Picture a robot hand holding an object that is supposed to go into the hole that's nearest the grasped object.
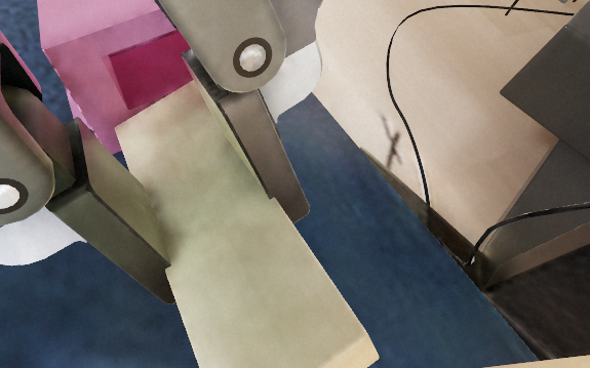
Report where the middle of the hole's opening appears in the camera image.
[162, 66]
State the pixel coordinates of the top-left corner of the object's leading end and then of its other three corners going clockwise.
[113, 127], [193, 78], [217, 116], [145, 161]
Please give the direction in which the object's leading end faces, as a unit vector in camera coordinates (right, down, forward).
[-0.47, -0.57, 0.67]
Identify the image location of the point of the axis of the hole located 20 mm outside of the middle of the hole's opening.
[185, 106]
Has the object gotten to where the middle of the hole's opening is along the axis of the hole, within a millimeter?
Yes
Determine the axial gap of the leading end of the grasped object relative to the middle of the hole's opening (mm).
0.7 mm
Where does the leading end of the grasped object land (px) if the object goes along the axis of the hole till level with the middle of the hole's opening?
[168, 120]
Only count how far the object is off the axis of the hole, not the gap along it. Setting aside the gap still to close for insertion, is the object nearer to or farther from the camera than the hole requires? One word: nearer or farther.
farther
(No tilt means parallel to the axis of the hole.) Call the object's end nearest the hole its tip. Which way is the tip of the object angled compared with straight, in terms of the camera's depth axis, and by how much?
Toward the camera, 3°
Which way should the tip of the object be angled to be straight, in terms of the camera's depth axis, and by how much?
Away from the camera, 3°
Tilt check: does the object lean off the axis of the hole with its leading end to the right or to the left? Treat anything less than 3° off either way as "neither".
neither
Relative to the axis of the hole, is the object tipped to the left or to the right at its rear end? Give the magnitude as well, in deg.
Right, 1°
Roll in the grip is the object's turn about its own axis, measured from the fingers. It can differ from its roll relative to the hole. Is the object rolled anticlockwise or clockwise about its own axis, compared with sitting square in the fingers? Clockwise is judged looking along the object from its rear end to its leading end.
Anticlockwise
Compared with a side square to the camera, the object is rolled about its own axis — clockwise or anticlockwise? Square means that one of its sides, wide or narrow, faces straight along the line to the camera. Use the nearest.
Anticlockwise
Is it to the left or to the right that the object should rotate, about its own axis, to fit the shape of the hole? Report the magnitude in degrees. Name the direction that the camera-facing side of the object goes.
Right, 10°
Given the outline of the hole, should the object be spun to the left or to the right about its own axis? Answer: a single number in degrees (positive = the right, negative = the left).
10
